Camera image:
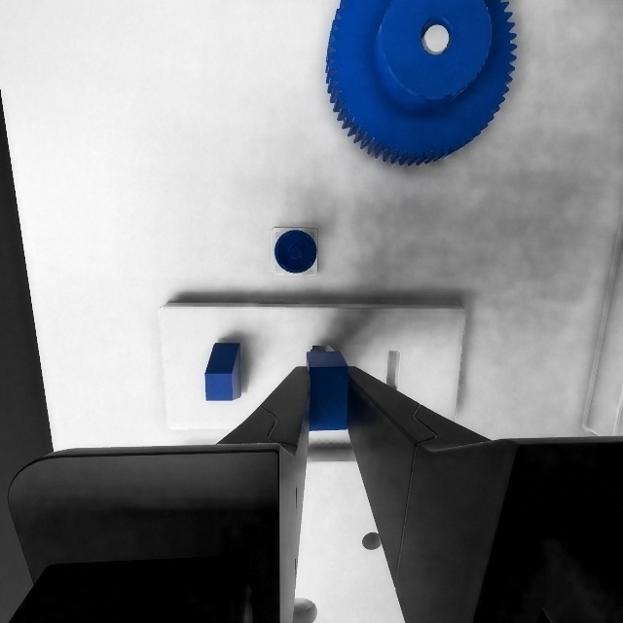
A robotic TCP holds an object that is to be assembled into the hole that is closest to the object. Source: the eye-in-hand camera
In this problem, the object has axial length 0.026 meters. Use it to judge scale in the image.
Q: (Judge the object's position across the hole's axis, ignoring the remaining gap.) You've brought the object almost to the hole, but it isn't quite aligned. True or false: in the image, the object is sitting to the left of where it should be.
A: True
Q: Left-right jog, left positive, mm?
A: -1.9 mm
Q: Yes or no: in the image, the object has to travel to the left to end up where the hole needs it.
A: No
